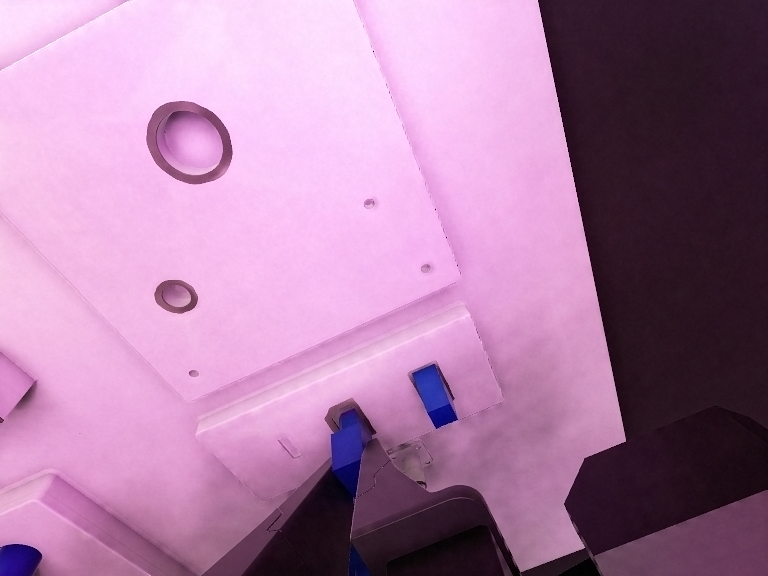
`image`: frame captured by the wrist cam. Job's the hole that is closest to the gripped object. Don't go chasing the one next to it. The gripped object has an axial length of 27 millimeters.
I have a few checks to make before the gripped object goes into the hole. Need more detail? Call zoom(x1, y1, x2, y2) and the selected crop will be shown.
zoom(300, 360, 420, 480)
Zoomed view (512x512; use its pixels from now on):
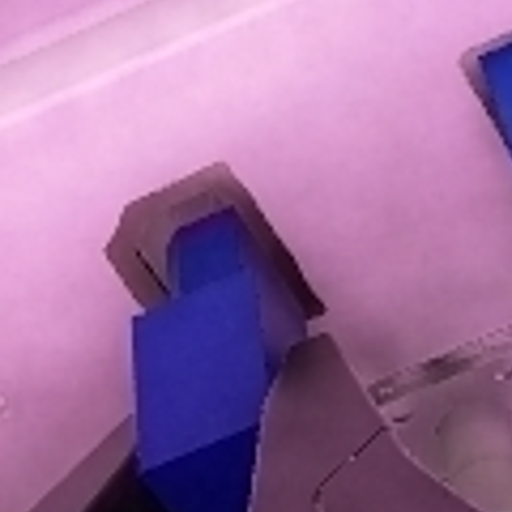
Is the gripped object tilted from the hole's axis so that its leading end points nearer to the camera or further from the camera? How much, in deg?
0°
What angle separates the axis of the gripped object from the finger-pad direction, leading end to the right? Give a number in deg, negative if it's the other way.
0
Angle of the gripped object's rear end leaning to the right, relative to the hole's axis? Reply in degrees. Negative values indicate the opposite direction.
0
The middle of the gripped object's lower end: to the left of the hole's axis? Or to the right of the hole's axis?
right
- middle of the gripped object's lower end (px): (231, 275)
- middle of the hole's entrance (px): (208, 268)
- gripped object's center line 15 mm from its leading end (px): (246, 403)
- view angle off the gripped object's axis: 47°
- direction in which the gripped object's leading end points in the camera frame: [-0.14, -0.49, 0.86]
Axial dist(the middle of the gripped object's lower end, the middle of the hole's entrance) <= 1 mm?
yes
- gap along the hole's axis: 0.7 mm
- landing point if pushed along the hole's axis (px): (231, 269)
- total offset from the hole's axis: 2.2 mm
